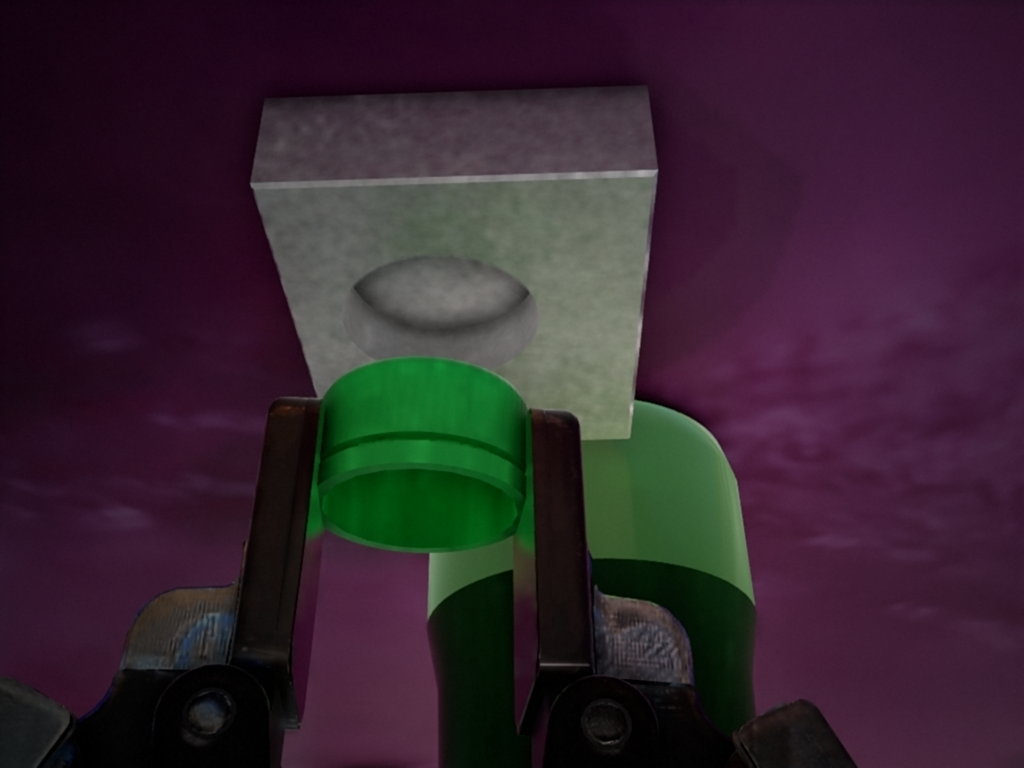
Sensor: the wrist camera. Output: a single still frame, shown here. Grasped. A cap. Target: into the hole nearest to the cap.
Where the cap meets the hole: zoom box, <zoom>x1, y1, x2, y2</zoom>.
<zoom>210, 210, 720, 720</zoom>
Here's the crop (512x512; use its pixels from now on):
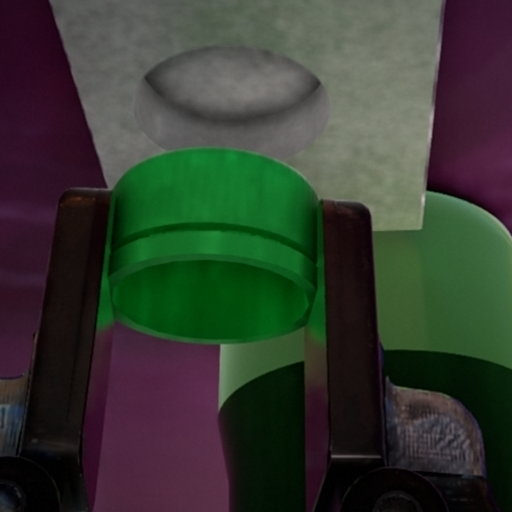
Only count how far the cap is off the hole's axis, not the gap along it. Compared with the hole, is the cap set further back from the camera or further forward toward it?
Further forward
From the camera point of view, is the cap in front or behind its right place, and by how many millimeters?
In front, 3.8 mm
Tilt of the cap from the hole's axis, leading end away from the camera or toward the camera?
Toward
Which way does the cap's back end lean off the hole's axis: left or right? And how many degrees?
Left, 0.7°
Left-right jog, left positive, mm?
-1.8 mm
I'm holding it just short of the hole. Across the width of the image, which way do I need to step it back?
To the right.
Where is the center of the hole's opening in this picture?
(231, 110)
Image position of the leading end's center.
(216, 194)
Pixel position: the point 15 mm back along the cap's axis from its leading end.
(211, 292)
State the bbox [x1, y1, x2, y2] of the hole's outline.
[133, 44, 329, 167]
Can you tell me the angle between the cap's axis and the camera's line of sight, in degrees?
60.7°
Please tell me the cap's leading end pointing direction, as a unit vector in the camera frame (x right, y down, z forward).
[0.01, -0.86, 0.51]
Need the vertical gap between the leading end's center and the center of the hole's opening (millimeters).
18.2 mm
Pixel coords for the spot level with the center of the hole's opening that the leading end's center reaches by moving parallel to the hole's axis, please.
(220, 94)
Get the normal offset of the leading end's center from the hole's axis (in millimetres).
4.2 mm
